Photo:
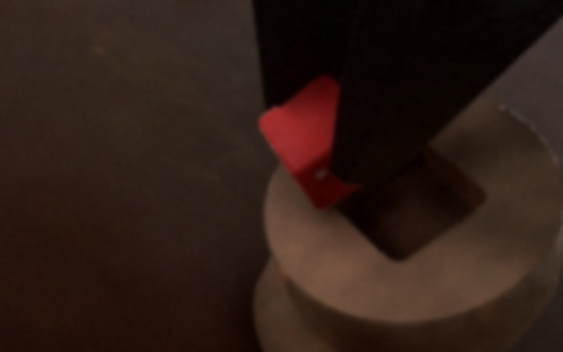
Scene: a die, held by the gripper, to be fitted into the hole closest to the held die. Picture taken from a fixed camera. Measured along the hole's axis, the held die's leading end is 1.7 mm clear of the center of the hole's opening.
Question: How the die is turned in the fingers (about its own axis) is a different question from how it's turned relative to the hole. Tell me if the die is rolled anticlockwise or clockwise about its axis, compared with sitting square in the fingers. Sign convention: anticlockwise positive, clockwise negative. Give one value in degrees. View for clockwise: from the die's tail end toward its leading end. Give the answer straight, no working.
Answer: -11
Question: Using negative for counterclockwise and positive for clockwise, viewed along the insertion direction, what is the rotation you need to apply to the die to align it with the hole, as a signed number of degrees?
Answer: -10°
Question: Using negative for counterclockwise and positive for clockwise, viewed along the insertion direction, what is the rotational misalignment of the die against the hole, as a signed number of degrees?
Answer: +10°
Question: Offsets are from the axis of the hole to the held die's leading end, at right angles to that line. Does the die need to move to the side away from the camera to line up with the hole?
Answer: No
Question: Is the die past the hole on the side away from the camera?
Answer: Yes
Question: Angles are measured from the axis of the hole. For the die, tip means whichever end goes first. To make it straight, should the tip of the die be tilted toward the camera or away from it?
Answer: The tip should be tilted 6° toward the camera.
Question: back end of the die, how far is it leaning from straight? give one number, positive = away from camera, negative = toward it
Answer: -6°
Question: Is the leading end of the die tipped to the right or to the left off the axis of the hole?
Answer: right
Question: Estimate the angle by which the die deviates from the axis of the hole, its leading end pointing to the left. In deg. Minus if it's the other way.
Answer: -9
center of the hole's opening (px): (405,196)
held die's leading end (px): (336,164)
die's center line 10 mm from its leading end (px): (317,134)
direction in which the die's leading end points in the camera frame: [0.47, 0.44, 0.77]
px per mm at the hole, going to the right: 6.4
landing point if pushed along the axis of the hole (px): (337,170)
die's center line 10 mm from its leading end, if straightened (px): (325,126)
